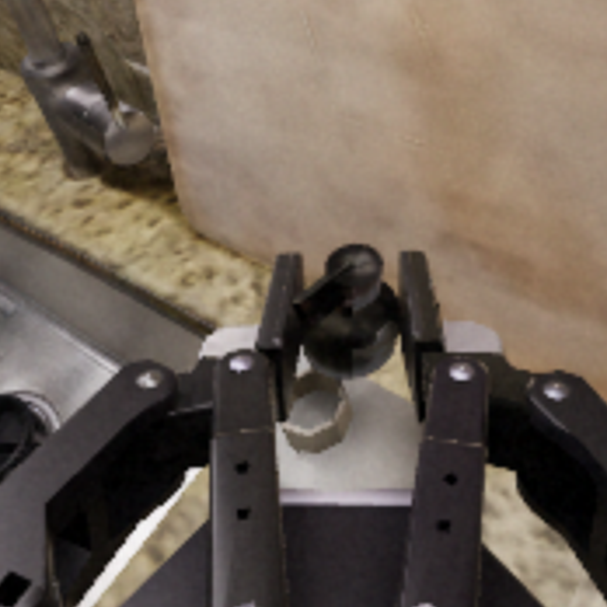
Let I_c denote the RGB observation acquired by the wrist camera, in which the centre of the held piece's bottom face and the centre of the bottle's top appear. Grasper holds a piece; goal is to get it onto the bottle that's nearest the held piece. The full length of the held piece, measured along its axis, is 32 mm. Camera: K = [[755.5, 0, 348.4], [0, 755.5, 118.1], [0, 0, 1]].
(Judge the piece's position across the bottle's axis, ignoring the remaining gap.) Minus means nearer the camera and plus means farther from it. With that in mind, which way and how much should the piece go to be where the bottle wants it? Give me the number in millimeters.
-9.0 mm
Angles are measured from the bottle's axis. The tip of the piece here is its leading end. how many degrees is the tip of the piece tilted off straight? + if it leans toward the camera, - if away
-4°
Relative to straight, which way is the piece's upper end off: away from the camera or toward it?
Its upper end is off toward the camera.
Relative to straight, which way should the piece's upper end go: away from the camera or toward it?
Its upper end should go away from the camera.
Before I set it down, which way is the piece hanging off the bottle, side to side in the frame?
Right
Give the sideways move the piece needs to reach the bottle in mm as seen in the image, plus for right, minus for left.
-14.3 mm
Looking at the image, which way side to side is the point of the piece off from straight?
Left
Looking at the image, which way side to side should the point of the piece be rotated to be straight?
Right
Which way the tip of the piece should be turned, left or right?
It should be turned to the right.
